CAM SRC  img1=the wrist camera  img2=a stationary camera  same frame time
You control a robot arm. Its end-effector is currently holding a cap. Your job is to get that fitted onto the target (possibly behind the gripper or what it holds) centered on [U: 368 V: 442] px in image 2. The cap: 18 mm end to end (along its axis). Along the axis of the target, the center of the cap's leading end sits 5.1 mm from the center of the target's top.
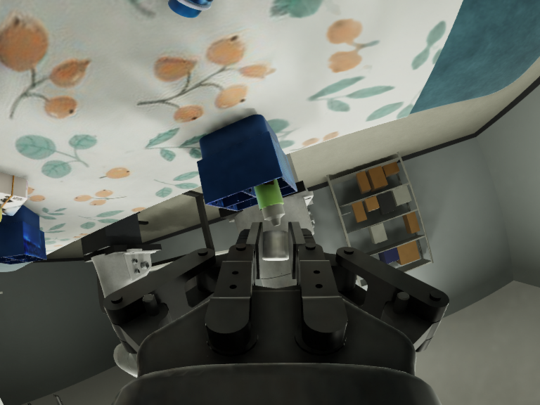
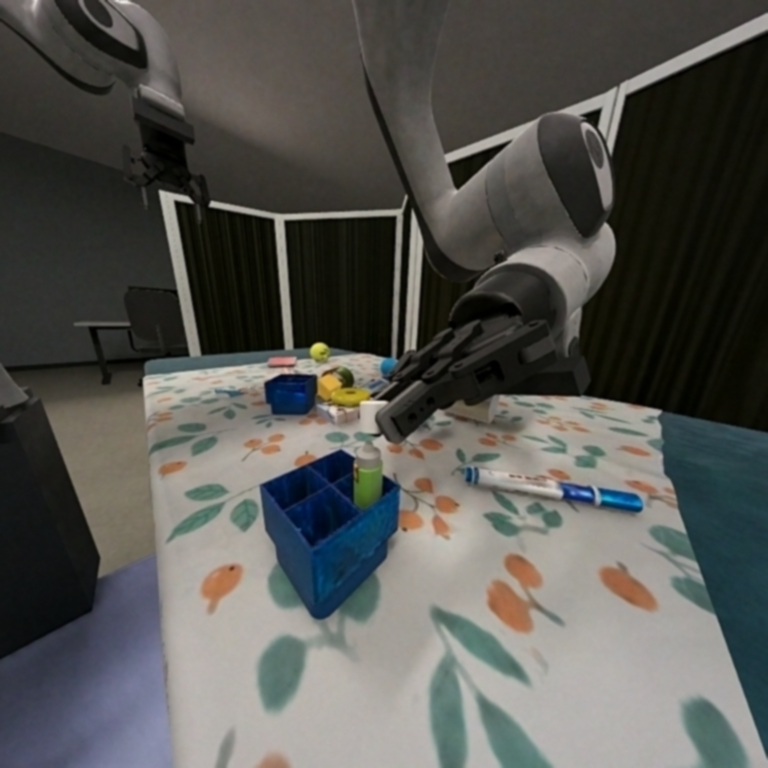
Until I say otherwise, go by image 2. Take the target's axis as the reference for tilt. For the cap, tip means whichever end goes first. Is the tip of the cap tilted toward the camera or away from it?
toward
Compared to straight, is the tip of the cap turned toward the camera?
Yes
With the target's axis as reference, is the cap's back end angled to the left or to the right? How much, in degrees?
0 degrees
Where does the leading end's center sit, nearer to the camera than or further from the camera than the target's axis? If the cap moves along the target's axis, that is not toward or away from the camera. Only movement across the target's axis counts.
Further
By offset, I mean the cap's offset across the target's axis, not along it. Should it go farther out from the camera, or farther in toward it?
Farther in toward the camera, 4.8 mm.
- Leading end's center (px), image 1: (275, 232)
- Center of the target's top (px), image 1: (277, 225)
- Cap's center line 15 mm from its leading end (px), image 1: (275, 254)
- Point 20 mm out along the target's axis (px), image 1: (284, 252)
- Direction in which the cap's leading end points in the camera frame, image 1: [0.00, -0.95, 0.32]
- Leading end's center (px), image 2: (374, 431)
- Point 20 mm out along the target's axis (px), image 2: (369, 411)
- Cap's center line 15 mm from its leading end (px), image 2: (374, 407)
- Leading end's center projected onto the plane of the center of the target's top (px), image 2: (374, 438)
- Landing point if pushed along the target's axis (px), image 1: (273, 225)
